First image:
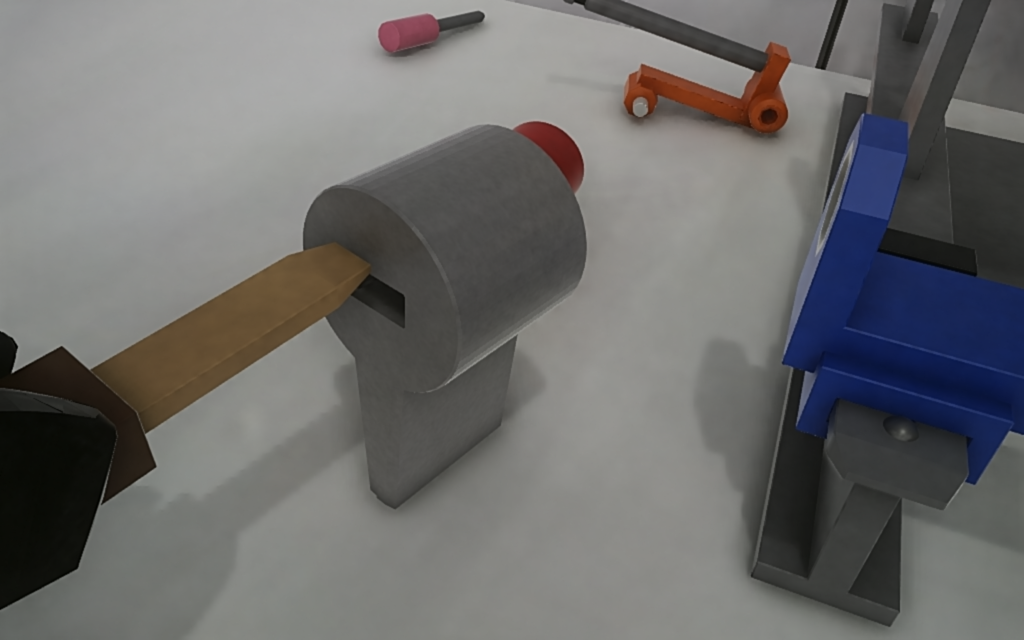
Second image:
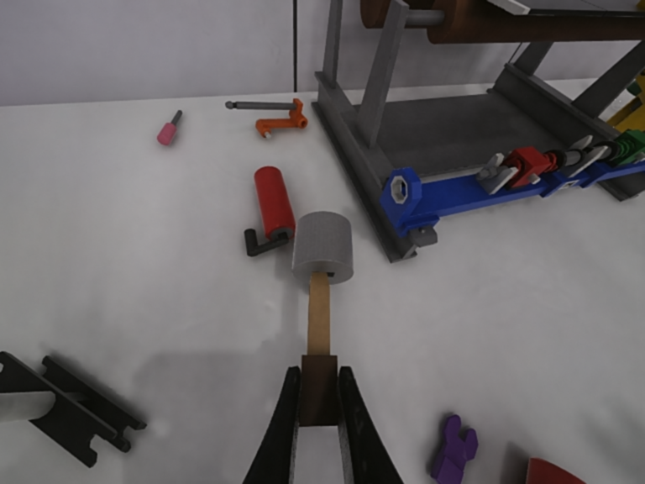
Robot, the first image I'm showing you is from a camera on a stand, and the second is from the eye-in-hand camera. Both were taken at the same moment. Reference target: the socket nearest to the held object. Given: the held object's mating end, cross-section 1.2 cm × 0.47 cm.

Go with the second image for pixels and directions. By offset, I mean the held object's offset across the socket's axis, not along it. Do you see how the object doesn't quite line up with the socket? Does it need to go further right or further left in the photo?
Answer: It needs to go further right.

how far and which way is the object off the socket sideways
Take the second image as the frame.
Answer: 2 mm left

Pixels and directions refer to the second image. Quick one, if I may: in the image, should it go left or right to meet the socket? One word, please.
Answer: right

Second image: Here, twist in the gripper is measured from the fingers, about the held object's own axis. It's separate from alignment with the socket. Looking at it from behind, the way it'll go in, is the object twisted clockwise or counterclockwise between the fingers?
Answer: clockwise

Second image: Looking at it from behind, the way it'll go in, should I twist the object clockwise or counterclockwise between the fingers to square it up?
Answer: counterclockwise

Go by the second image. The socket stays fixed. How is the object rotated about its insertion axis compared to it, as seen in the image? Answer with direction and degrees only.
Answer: clockwise 3 degrees

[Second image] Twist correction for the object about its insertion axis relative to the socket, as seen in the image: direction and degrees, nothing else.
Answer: counterclockwise 3°

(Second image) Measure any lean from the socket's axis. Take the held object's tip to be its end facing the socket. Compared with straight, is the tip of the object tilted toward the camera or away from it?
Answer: The tip is tilted 5° toward the camera.

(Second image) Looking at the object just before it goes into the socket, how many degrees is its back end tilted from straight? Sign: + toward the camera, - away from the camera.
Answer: -5°

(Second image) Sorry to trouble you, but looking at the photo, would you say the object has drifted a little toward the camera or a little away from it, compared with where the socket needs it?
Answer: toward
